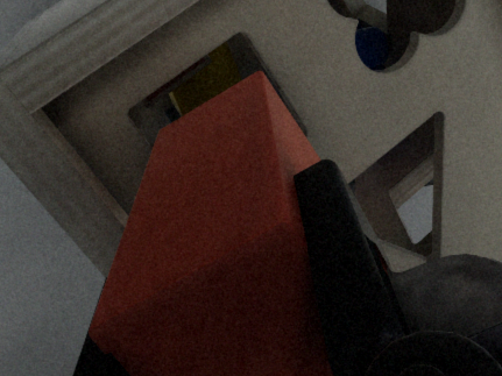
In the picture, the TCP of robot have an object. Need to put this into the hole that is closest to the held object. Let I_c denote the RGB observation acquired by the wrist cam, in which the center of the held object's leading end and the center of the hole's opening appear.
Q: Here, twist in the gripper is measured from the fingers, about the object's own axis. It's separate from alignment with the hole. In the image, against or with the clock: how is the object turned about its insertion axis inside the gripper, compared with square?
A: against the clock

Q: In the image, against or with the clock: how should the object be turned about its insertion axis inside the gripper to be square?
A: with the clock

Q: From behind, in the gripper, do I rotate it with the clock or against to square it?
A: with

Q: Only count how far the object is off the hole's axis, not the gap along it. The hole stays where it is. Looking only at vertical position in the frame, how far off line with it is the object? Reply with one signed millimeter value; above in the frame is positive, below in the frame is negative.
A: -3.3 mm

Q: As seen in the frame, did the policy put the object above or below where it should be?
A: Below

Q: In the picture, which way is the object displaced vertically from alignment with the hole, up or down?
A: Down

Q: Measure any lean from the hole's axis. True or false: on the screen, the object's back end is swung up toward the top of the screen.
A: False

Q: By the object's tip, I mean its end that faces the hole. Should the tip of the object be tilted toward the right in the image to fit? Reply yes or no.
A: no

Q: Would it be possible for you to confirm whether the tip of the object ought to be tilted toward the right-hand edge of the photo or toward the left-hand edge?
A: It ought to be tilted toward the left-hand edge.

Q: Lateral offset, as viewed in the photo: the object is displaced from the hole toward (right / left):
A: Right

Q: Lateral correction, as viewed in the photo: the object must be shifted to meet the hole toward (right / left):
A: Left

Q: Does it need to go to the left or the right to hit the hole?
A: left
